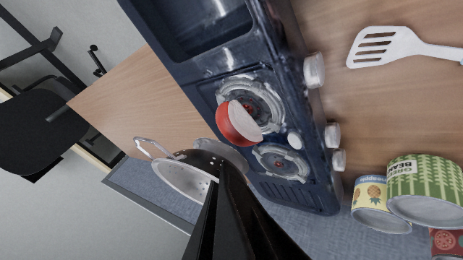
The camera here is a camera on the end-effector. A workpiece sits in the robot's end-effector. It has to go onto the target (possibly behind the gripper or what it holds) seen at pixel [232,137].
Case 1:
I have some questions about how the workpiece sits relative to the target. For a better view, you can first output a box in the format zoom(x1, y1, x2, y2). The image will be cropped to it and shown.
zoom(170, 110, 270, 210)
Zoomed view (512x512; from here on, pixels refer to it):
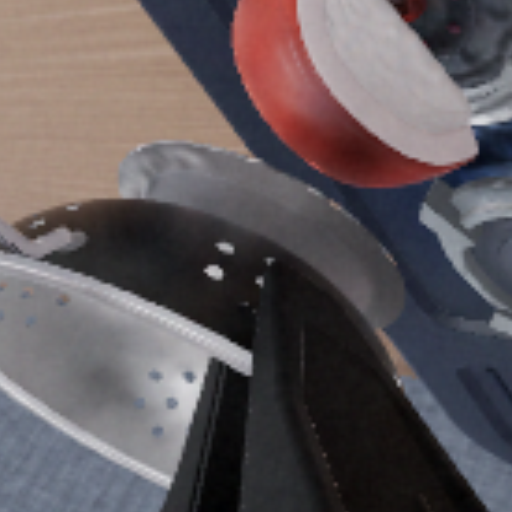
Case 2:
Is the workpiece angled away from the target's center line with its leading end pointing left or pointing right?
left
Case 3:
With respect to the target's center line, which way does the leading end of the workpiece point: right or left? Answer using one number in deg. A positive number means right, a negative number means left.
-4
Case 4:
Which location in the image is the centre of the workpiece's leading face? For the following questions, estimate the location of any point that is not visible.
[258, 241]
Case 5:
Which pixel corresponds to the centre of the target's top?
[323, 139]
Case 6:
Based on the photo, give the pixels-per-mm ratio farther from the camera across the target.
2.5
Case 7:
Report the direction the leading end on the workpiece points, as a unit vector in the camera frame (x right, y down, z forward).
[0.39, -0.74, 0.55]
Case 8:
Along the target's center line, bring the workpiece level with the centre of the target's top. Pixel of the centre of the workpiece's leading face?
[319, 144]
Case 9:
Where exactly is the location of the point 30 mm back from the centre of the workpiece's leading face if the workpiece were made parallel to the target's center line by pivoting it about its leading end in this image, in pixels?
[174, 374]
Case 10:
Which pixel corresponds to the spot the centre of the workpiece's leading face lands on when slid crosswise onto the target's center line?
[261, 236]
